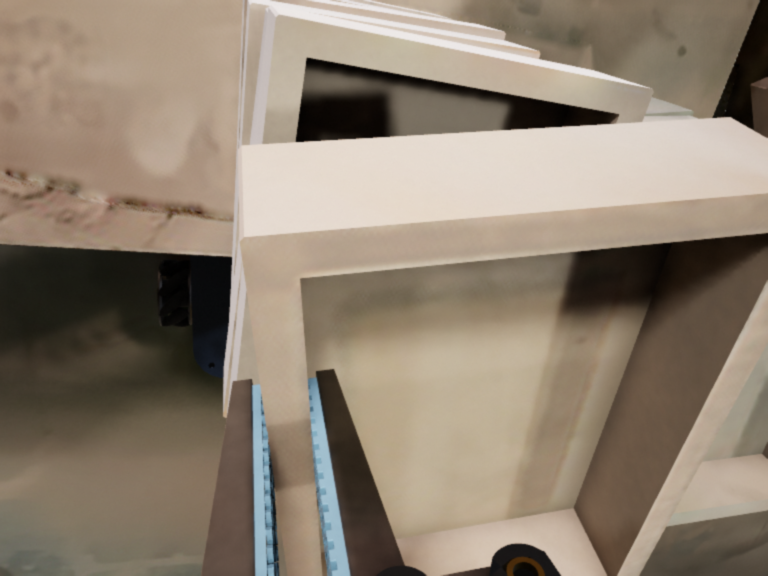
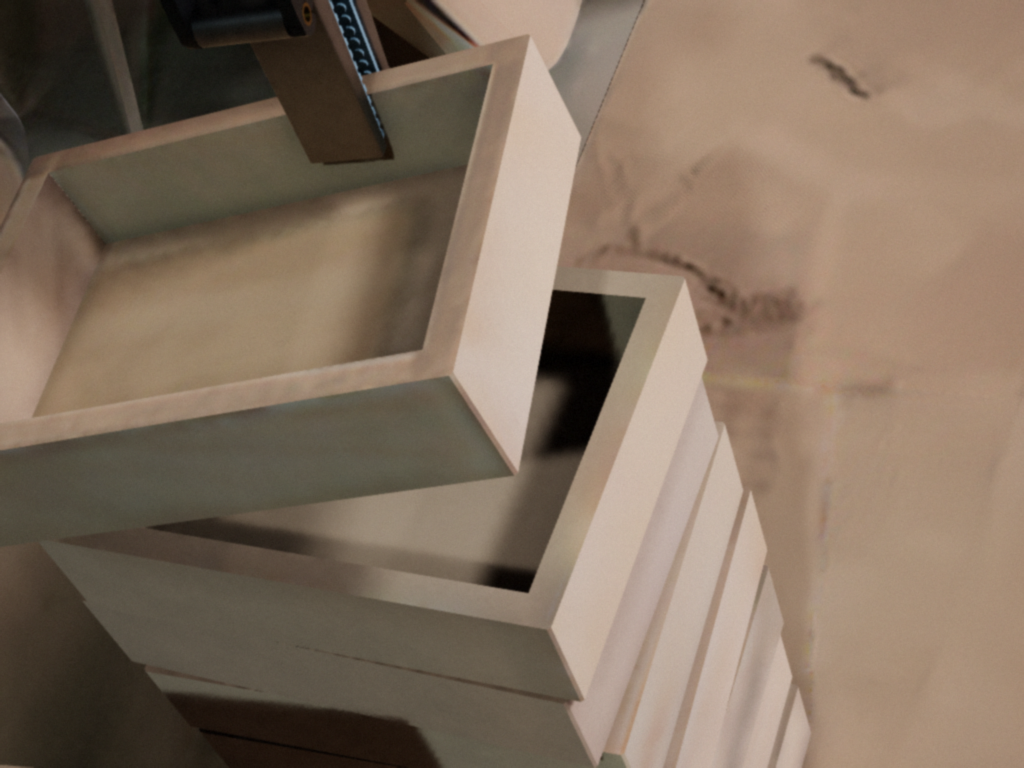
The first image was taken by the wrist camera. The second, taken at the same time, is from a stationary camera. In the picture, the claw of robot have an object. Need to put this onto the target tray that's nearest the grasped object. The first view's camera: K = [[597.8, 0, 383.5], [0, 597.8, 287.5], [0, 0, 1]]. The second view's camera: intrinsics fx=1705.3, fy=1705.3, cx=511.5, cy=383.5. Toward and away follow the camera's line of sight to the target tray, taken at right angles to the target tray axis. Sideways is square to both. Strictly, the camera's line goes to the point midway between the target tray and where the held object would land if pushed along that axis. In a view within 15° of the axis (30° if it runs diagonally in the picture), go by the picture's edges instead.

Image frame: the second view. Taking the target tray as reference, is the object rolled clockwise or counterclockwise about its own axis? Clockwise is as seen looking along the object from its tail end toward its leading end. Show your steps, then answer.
Across its leading end, its midline runs from (40, 386) to (553, 292)
Matched to the target tray, that would run from (63, 342) to (537, 342)
So it's rolled about 12° counterclockwise
=> counterclockwise

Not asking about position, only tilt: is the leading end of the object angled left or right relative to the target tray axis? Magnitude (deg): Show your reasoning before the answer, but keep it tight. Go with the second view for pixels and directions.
Leading end at (279, 342)
30 mm back along its center line: (228, 273)
If it were straight, that would be at (241, 273)
The difference has a component of 11.4 px left
At about 3.54 px/mm, that's 11.4 / 3.54 = 3.2 mm
Its tail end leans asin(3.2 / 30) = 6° that way, so its leading end points right
=> right, 6°

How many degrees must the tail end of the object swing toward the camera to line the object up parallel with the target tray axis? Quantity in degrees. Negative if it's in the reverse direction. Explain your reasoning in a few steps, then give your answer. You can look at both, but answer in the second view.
If it were straight, the object would be seen about 48° from end-on
It's seen about 54° from end-on
Its tail end leans 54 - 48 = 6° away from the camera, so its leading end points toward the camera
=> +6
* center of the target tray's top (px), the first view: (421, 299)
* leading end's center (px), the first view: (465, 381)
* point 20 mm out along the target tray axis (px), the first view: (437, 327)
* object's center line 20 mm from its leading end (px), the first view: (484, 427)
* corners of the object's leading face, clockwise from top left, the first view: (237, 144), (731, 115), (582, 503), (291, 554)
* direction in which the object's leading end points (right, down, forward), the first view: [-0.20, -0.59, 0.78]
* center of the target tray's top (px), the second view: (358, 407)
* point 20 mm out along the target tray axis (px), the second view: (337, 366)
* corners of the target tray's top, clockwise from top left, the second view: (212, 237), (687, 275), (550, 631), (31, 538)
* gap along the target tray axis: 37.8 mm
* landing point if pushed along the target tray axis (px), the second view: (323, 421)
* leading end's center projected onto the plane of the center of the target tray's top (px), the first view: (432, 322)

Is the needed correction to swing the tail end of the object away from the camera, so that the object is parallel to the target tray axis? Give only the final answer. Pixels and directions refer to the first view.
no

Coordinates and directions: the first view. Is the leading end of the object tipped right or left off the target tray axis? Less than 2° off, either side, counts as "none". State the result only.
right
